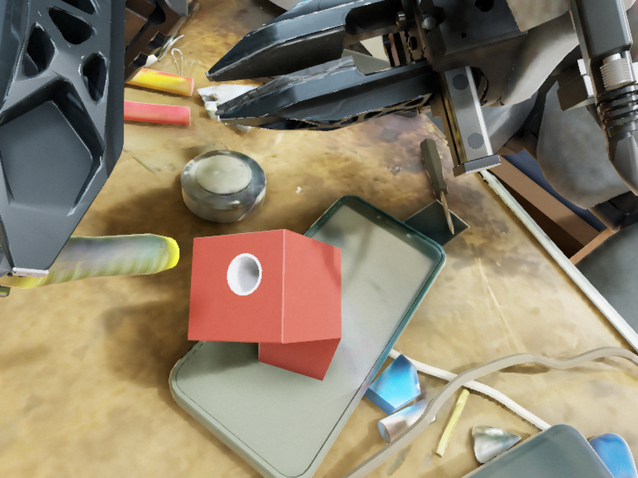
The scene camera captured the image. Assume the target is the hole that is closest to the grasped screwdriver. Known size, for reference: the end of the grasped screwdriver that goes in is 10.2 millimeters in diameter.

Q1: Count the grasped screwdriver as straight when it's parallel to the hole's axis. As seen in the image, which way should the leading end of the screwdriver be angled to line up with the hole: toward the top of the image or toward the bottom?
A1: bottom
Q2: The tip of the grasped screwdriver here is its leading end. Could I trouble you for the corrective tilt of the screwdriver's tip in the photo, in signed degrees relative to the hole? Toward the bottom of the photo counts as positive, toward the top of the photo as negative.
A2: +11°
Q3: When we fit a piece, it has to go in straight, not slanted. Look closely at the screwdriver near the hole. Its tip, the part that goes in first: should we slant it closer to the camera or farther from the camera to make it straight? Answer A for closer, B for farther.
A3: B
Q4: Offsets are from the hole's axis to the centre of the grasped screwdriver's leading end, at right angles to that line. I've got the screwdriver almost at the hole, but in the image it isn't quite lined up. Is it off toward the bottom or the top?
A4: top
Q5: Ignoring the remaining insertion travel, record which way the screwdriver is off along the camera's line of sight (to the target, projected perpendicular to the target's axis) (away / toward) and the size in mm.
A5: Away, 2 mm
